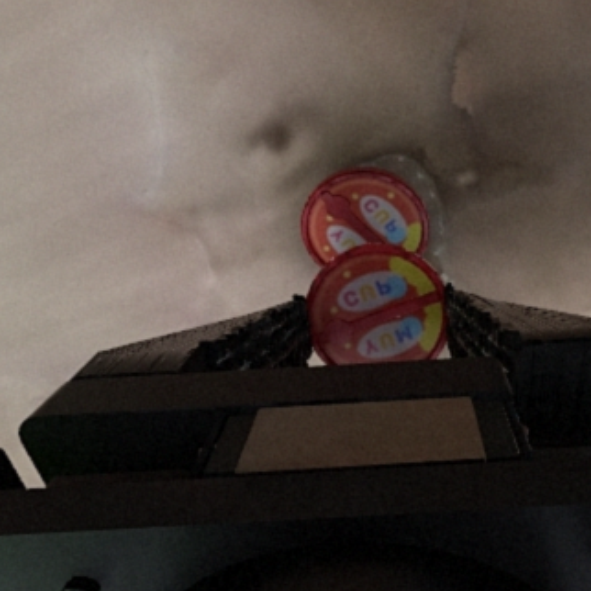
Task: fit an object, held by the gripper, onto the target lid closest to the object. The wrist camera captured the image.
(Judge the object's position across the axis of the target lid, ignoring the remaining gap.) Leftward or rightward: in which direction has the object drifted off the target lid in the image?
Rightward
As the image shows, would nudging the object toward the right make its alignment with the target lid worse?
Yes
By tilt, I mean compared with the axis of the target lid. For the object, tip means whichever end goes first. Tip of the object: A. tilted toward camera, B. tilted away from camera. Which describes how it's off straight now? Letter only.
B
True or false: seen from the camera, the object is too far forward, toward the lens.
False
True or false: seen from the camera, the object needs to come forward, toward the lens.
True
